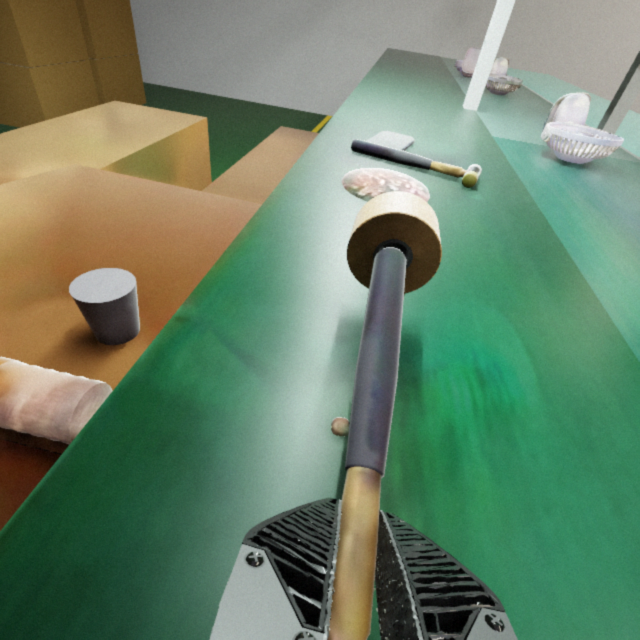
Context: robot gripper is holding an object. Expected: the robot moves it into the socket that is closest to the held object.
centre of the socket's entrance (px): (392, 257)
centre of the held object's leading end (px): (390, 257)
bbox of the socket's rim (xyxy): [376, 242, 409, 270]
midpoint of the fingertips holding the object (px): (357, 513)
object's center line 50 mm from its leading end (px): (384, 310)
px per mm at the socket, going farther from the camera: 1.3
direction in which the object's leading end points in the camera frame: [0.20, -0.72, 0.66]
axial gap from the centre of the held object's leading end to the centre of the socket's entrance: 7.6 mm
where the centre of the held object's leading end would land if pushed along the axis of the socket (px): (391, 252)

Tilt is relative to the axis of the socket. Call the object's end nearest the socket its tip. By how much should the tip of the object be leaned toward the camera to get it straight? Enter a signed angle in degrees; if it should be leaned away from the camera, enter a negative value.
-8°

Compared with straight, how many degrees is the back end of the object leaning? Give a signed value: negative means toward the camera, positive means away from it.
+8°

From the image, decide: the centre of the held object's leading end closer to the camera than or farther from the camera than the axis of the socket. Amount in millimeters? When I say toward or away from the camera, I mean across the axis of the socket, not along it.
closer, 3.7 mm

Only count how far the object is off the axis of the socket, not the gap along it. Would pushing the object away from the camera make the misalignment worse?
No

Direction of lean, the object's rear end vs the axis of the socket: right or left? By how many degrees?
left, 1 degree
